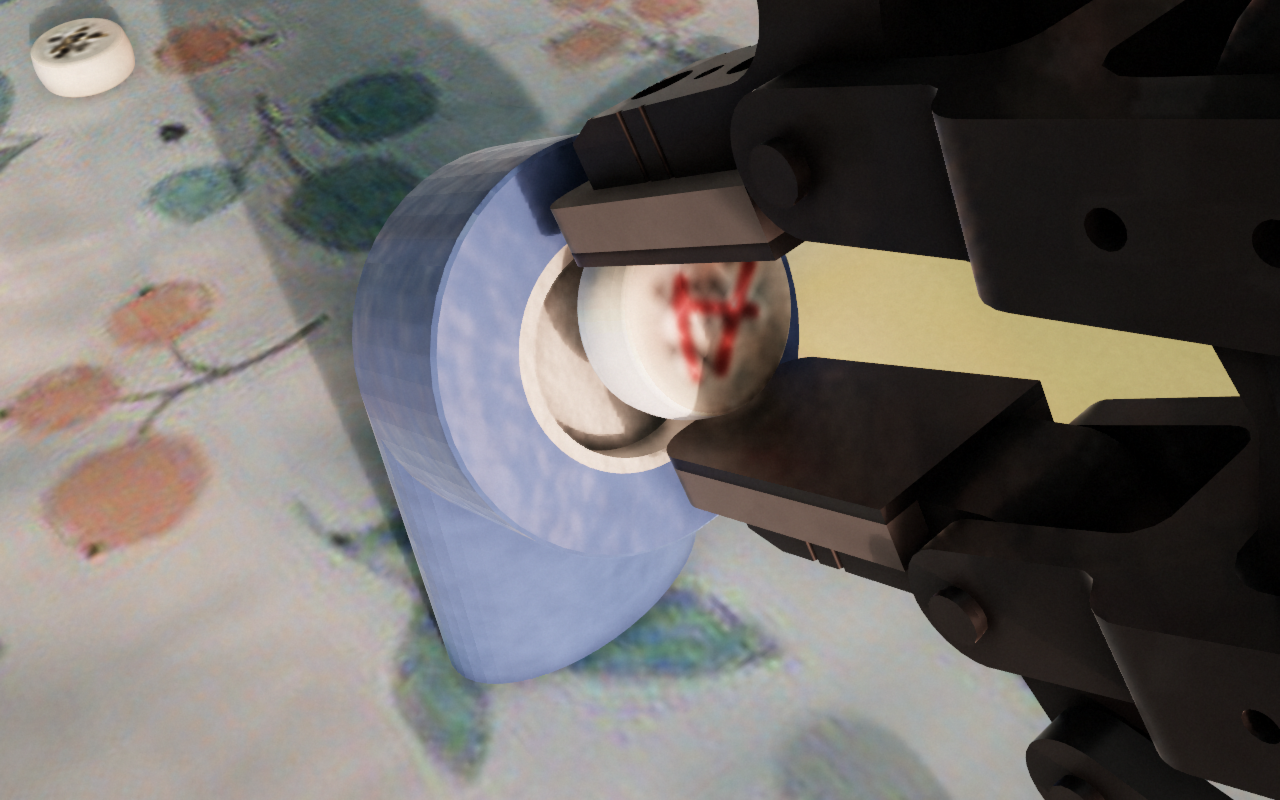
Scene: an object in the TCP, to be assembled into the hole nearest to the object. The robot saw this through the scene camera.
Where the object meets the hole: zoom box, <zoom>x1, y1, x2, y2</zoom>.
<zoom>390, 50, 890, 550</zoom>
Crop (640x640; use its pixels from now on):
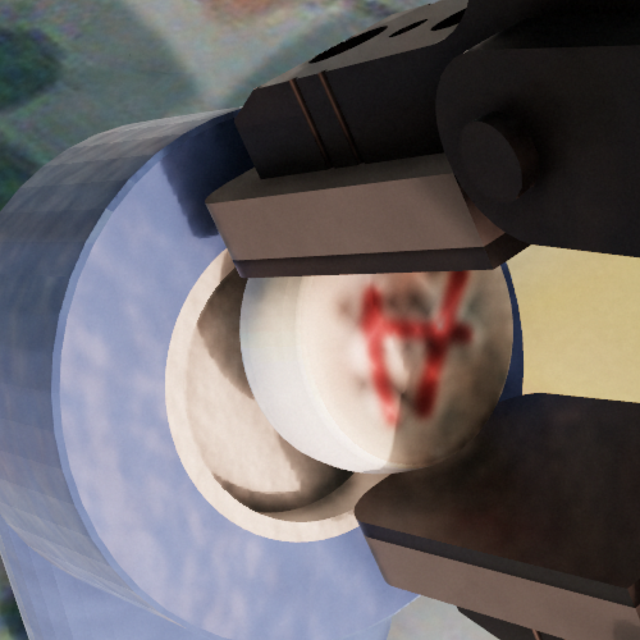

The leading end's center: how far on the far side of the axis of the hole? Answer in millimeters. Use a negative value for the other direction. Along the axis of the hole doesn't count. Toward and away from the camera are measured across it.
0.8

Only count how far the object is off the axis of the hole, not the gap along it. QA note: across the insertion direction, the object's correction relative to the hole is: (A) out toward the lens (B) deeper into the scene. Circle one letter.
A

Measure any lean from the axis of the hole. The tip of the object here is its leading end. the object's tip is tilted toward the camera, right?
yes

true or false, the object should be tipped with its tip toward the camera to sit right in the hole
false

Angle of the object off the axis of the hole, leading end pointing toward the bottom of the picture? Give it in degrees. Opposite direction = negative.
4

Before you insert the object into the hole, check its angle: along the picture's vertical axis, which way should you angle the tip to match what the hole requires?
Up
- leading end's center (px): (344, 332)
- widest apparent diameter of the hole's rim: 286 px
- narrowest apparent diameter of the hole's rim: 243 px
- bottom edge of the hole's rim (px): (296, 522)
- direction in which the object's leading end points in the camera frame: [-0.60, -0.04, 0.80]
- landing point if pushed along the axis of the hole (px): (325, 330)
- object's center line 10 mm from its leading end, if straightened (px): (408, 338)
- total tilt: 7 deg
